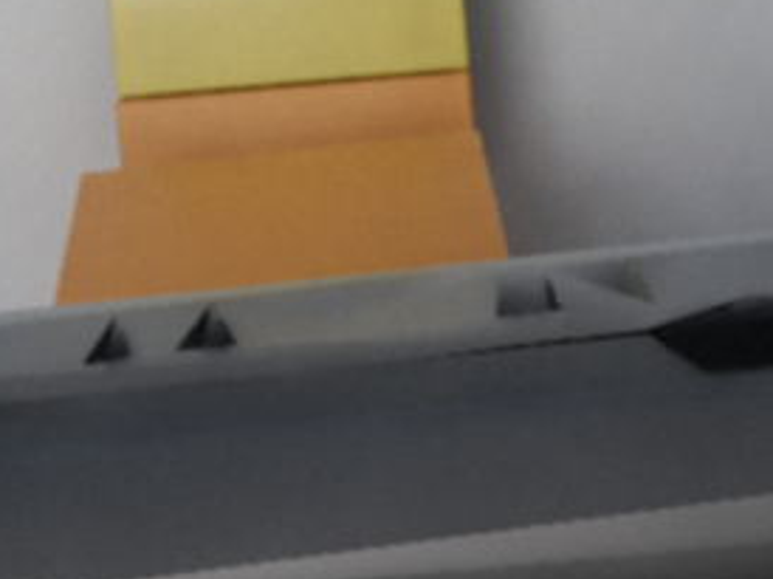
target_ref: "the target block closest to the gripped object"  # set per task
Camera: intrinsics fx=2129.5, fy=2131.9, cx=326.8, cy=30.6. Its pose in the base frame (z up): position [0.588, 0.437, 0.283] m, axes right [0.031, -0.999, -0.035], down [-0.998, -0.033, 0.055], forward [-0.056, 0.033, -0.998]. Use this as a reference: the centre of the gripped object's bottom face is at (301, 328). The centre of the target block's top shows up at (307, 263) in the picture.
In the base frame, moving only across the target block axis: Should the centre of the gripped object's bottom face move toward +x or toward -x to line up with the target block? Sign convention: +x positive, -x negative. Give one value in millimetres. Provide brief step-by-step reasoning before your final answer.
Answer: Move to the right ≈ -0.4 mm, along [0.03, -1.00, 0.00]
Move toward the bottom of the picture ≈ -3.1 mm, along [-1.00, -0.03, 0.00]
x: -0.4 × 0.03 + -3.1 × -1.0 = 3.1 mm
So: 3.1

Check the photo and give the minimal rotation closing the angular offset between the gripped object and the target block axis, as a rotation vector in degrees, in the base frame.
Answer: [-4, 16, 0]

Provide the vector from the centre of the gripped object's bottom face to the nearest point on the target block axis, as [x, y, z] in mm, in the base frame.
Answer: [3.1, 0.5, 0.0]

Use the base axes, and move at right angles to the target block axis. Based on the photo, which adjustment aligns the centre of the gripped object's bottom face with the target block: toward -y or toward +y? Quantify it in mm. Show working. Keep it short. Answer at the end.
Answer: Move to the right ≈ -0.4 mm, along [0.03, -1.00, 0.00]
Move toward the bottom of the picture ≈ -3.1 mm, along [-1.00, -0.03, 0.00]
y: -0.4 × -1.0 + -3.1 × -0.03 = 0.5 mm
So: +y, 0.5 mm

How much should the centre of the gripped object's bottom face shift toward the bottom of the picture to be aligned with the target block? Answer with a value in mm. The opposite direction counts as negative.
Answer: -3.1

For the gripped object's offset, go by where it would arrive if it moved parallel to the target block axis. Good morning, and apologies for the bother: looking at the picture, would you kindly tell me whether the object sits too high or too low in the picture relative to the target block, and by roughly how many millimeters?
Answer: Too low, by 3.1 mm

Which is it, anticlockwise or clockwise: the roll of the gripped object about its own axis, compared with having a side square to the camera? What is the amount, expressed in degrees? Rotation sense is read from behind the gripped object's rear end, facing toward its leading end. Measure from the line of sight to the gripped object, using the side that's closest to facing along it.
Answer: anticlockwise, 5°

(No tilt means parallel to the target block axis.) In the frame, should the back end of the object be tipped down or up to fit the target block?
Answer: up
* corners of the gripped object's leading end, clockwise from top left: (80, 172), (478, 128), (510, 476), (135, 517)
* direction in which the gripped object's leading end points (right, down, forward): [-0.02, -0.33, 0.94]

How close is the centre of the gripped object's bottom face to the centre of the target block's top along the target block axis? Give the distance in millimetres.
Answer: Hard to tell from nearly end-on: probably 10 to 35 mm. A side view would settle it.
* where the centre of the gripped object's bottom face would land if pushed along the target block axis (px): (310, 291)
